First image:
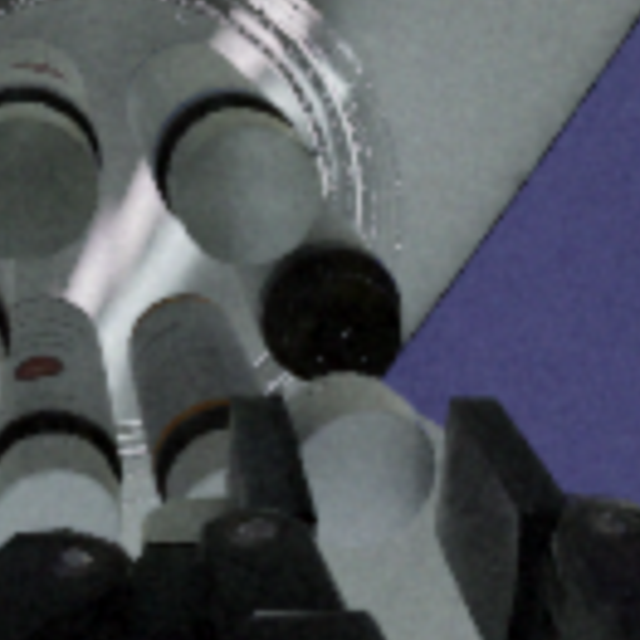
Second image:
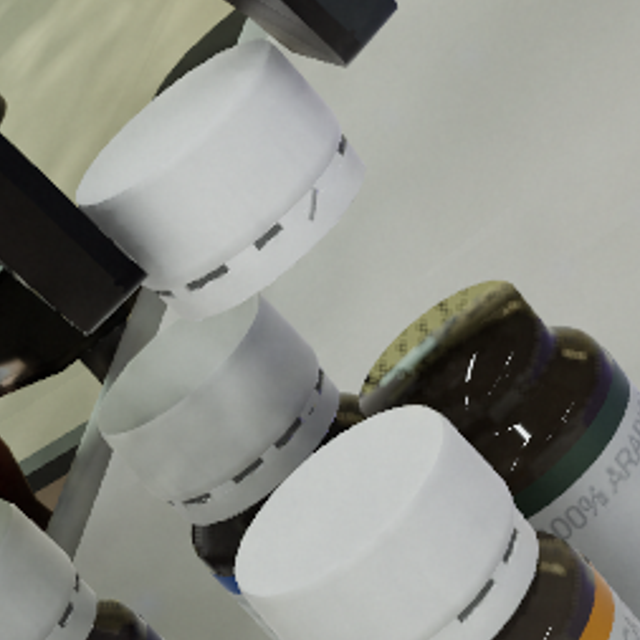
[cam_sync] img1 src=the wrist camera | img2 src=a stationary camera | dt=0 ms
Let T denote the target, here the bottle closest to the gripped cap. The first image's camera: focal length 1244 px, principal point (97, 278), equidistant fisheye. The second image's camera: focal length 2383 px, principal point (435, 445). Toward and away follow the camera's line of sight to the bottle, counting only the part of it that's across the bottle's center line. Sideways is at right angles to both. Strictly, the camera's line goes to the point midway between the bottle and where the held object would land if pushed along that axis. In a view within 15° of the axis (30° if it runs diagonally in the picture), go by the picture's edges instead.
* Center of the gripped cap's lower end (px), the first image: (338, 438)
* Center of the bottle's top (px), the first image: (346, 338)
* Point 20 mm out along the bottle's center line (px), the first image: (380, 390)
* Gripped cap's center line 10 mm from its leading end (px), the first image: (356, 469)
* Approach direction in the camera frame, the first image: [-0.06, -0.32, 0.95]
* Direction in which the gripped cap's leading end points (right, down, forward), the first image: [-0.06, -0.30, 0.95]
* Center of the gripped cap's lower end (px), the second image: (271, 238)
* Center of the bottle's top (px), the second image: (437, 348)
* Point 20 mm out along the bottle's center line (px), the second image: (303, 187)
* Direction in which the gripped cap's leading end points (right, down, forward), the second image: [0.60, 0.71, 0.38]
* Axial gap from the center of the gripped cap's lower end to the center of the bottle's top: 0.021 m
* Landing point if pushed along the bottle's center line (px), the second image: (415, 409)
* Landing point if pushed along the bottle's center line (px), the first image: (308, 381)
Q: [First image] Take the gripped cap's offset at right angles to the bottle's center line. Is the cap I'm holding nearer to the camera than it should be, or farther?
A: It's farther than it should be.
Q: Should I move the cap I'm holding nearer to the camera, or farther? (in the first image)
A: I should move it nearer.
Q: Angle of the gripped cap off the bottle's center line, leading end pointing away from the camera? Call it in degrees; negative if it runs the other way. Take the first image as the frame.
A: 1
